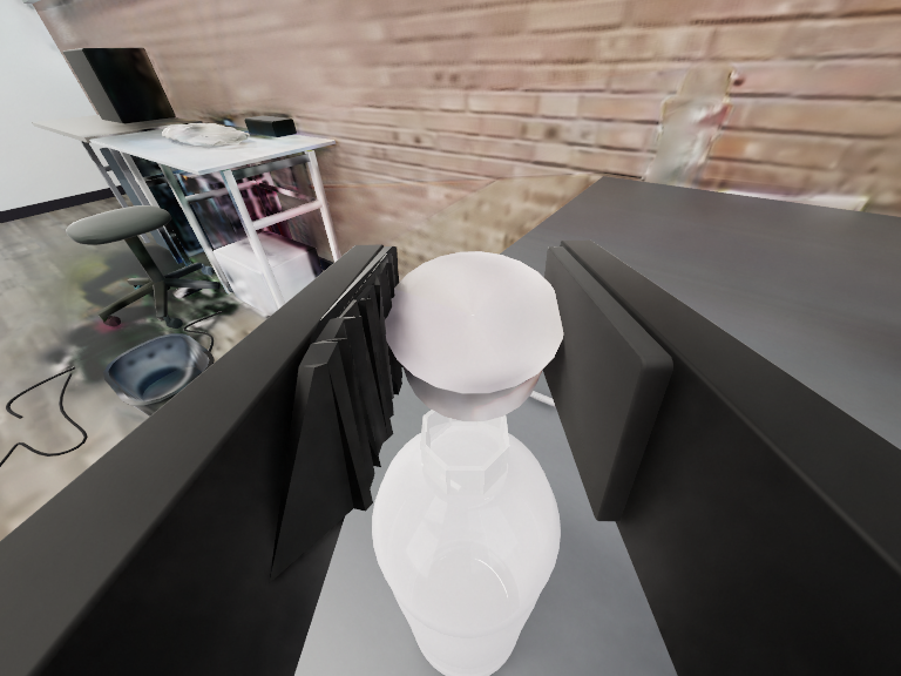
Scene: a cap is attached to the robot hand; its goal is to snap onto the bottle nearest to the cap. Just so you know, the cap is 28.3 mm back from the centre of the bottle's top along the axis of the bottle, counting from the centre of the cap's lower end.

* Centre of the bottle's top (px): (464, 430)
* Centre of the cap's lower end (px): (471, 356)
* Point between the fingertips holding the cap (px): (471, 304)
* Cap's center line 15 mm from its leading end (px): (472, 316)
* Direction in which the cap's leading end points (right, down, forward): [0.04, 0.57, 0.82]
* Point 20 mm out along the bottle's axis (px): (464, 382)
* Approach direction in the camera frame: [0.03, 0.77, 0.64]
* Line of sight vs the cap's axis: 31.7°
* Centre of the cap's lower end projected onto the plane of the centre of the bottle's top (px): (470, 429)

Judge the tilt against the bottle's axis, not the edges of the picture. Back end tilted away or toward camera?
toward

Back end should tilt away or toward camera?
away

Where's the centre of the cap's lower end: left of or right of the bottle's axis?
Right

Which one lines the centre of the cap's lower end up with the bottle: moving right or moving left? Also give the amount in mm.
Left, 1.8 mm

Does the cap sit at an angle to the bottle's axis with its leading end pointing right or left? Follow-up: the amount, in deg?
0.0°
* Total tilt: 15.2°
